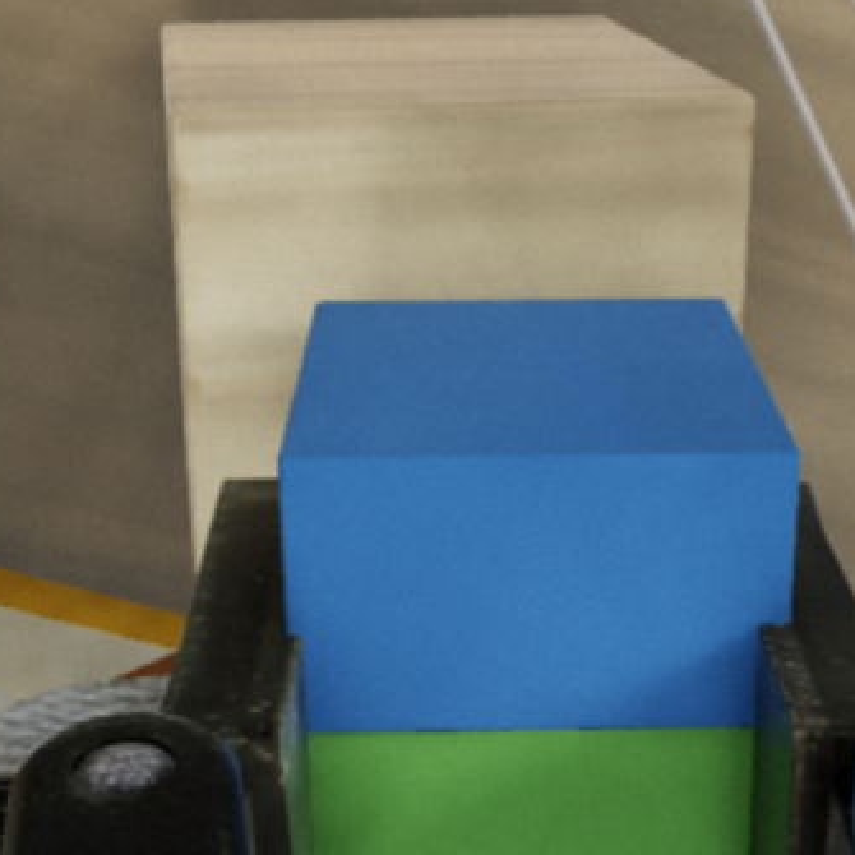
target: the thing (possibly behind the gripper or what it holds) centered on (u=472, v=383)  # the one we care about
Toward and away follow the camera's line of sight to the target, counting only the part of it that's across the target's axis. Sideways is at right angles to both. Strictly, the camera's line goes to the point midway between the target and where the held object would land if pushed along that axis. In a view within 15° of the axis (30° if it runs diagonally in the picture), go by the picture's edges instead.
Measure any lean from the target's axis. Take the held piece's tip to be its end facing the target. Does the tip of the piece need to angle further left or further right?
Further left
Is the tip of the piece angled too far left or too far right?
Too far right
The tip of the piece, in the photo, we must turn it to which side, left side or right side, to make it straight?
left
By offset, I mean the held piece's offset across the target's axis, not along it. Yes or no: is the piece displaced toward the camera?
No
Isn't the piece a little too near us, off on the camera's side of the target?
No
